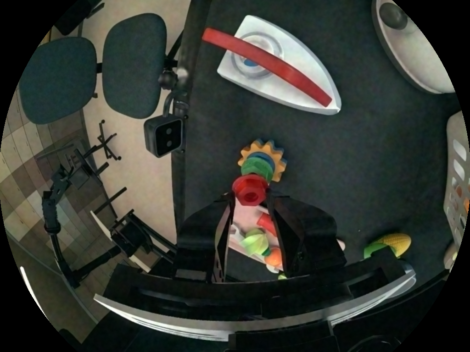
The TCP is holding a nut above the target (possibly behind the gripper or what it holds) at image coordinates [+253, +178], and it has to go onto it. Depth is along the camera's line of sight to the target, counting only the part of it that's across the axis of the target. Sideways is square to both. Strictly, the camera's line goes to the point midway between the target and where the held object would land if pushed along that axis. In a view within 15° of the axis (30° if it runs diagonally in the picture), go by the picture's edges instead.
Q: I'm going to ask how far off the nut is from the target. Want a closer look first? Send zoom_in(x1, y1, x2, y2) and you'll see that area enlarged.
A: zoom_in(220, 140, 320, 240)
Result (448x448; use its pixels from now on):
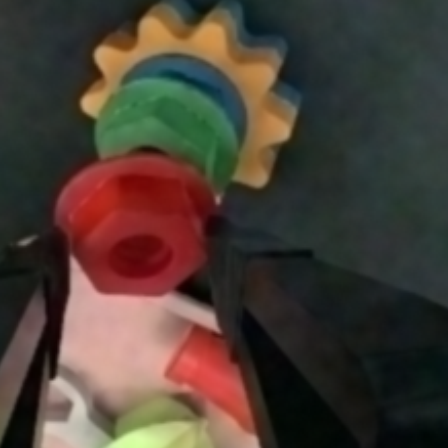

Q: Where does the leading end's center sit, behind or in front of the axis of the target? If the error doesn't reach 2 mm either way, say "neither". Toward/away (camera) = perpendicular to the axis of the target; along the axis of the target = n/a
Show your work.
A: Leading end at (135, 214), target at (149, 171)
Gap along the axis ≈ 9.7 mm
Pushed straight on, it lands at (150, 190)
Its miss has a component of 15.6 px away from the viewer
Scale that way ≈ 3.59 px/mm
Offset = 15.6 / 3.59 = 4.3 mm
So: Behind

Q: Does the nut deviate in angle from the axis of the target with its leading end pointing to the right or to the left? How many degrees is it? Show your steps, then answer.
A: Leading end at (135, 214)
10 mm back along its center line: (139, 248)
If it were straight, that would be at (119, 242)
The difference has a component of 20.2 px to the right
At about 4.96 px/mm, that's 20.2 / 4.96 = 4.1 mm
Its back end leans asin(4.1 / 10) = 24° that way, so its leading end points to the left
So: 24° left

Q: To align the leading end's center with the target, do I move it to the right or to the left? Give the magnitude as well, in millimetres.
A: 2.2 mm left
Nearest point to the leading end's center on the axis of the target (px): (134, 195)
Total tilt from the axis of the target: 24°
